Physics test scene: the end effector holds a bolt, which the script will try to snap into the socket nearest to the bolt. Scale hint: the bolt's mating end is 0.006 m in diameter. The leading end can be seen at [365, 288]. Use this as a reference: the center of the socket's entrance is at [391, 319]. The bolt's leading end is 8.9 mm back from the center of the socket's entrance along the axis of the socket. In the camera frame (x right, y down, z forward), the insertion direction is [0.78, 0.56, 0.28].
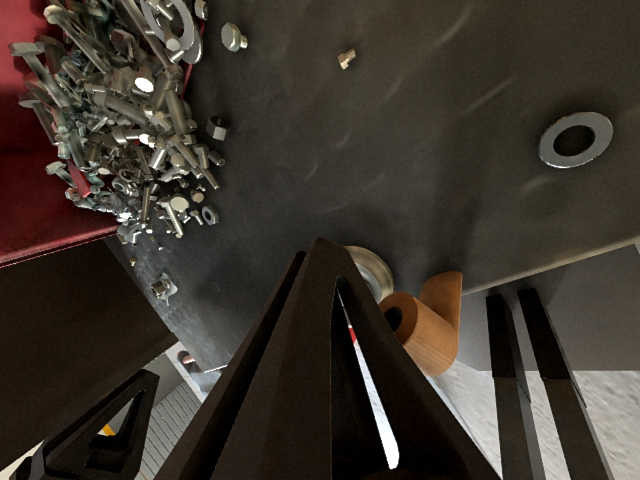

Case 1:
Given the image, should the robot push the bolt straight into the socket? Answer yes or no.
No. Tilt the bolt's rear end 2.9° toward the top of the picture and 6.5° to the far side, pivoting on its leading end. Move the bolt 4.1 mm toward the bottom of the picture and 11.2 mm to the near side. Then slide it straight in.
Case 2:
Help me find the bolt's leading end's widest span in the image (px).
15 px
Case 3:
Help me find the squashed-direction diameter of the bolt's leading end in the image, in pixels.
10 px
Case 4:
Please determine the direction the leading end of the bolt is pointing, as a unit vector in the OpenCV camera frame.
[0.77, 0.50, 0.39]
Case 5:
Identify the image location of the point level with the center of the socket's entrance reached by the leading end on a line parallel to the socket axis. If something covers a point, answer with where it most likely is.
[380, 299]
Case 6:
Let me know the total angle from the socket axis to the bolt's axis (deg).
7.1°
